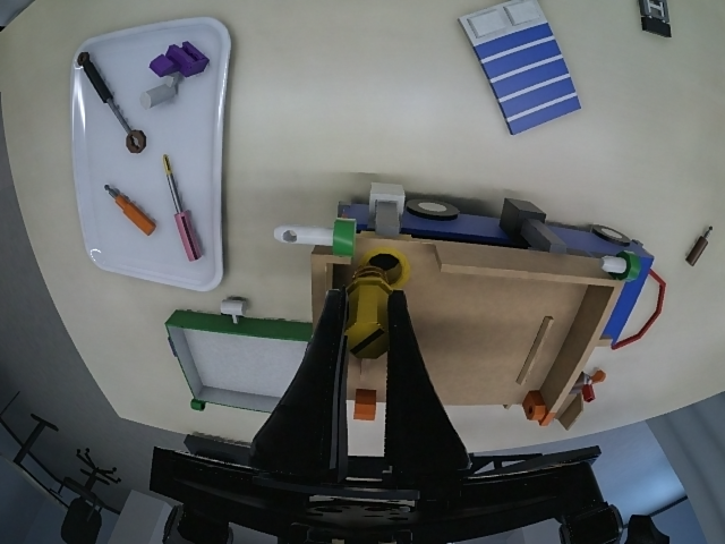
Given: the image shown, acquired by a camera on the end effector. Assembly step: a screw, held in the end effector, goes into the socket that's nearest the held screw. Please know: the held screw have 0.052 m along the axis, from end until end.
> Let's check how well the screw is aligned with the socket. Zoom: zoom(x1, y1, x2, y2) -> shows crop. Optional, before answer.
zoom(310, 210, 460, 360)
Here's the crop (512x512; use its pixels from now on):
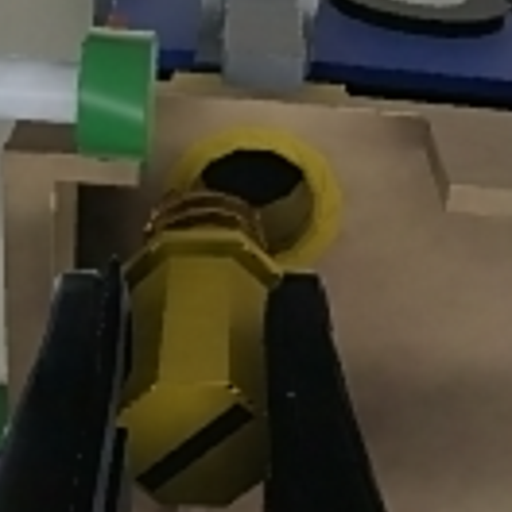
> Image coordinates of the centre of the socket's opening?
(251, 209)
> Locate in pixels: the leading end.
(205, 230)
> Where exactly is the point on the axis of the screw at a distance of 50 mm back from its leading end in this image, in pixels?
(194, 436)
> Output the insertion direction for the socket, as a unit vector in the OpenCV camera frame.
[0.05, -0.47, 0.88]
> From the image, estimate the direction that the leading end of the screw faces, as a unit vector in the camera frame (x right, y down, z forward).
[0.05, -0.47, 0.88]
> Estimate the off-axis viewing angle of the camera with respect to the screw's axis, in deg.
29°
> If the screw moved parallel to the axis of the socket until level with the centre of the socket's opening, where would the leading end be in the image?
(205, 227)
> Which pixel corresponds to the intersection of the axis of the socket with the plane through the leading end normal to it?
(251, 211)
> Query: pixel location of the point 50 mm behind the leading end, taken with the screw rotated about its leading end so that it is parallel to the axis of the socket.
(191, 437)
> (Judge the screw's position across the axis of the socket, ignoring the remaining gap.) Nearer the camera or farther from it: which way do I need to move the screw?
Nearer the camera.
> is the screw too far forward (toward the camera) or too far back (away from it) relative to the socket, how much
too far back, 3.5 mm
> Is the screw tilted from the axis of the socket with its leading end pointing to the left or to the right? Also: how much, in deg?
0°
